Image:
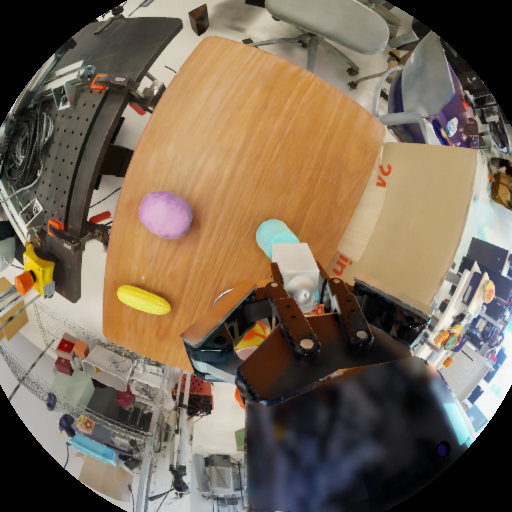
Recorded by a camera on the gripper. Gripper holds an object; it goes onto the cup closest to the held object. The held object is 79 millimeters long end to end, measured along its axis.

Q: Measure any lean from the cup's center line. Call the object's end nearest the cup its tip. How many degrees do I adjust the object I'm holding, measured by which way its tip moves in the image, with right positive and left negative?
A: -7°
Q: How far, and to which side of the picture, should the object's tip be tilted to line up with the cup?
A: 7° to the left
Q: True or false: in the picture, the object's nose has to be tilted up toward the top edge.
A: False
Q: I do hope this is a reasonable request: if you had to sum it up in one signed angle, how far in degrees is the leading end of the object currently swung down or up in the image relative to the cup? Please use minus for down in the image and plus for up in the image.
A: +3°
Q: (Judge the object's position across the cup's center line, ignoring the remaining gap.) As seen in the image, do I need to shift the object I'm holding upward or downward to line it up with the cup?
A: upward
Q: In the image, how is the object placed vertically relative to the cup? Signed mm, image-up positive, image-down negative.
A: -3.7 mm
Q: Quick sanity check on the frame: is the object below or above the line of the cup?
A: Below
